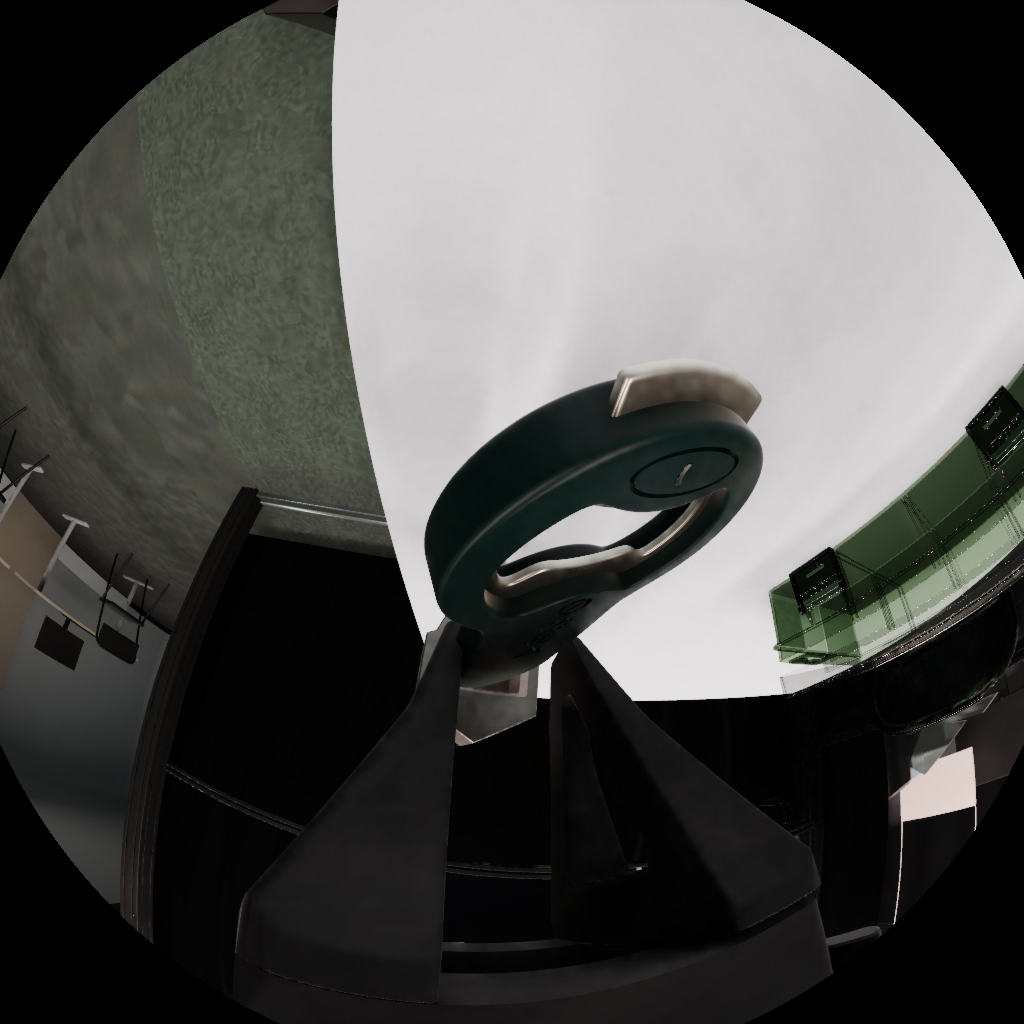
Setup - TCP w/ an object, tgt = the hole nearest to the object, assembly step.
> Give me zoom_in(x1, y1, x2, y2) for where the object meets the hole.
zoom_in(380, 470, 650, 740)
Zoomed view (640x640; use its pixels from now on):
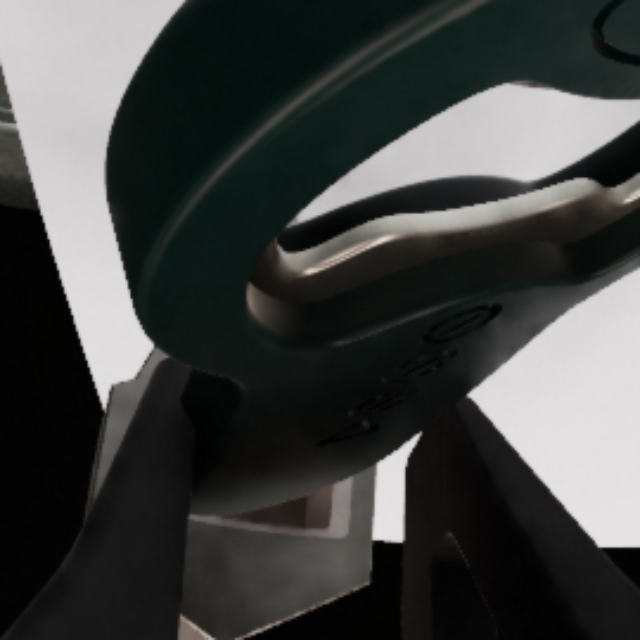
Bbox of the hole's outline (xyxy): [138, 436, 334, 533]
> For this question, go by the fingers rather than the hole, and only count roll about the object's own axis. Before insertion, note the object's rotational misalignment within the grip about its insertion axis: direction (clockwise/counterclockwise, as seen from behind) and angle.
Counterclockwise, 22°
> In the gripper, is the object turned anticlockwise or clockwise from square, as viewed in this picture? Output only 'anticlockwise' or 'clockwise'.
anticlockwise
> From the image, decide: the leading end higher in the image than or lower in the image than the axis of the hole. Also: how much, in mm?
Lower, 1.7 mm
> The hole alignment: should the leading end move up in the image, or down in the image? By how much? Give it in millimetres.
Up, 1.7 mm
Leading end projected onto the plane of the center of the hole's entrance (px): (235, 497)
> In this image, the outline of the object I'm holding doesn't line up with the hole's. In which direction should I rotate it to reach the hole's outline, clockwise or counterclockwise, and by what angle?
Clockwise, 24°.
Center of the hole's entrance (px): (239, 486)
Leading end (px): (258, 473)
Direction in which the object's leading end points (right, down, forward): [-0.26, 0.60, 0.76]
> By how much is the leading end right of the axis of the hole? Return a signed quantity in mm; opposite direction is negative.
-0.6
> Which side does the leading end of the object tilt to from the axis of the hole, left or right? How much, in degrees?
Right, 1°
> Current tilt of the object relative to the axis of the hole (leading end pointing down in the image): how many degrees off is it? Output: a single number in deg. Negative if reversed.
1
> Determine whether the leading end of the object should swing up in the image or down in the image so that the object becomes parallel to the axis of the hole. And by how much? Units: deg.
Up, 1°
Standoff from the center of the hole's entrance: 15.0 mm
